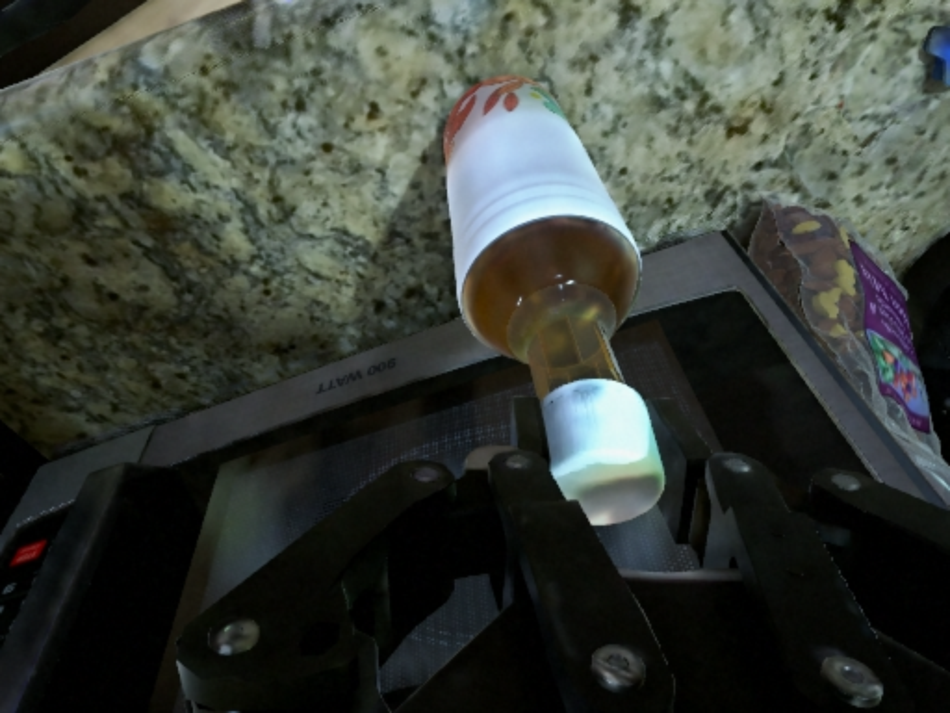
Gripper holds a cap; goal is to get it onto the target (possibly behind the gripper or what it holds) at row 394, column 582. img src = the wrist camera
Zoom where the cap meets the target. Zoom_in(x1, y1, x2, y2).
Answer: zoom_in(480, 280, 730, 530)
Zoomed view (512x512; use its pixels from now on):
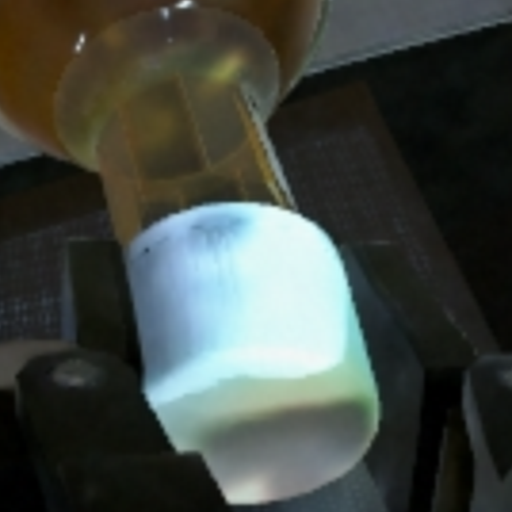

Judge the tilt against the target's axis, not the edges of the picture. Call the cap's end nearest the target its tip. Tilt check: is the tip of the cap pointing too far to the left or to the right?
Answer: right

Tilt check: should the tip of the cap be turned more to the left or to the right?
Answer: left
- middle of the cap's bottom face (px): (226, 285)
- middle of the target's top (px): (209, 234)
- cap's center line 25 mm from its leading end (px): (250, 443)
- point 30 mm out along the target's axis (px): (264, 409)
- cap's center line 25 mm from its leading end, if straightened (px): (274, 441)
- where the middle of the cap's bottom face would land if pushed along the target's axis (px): (210, 234)
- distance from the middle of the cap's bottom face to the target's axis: 0 mm
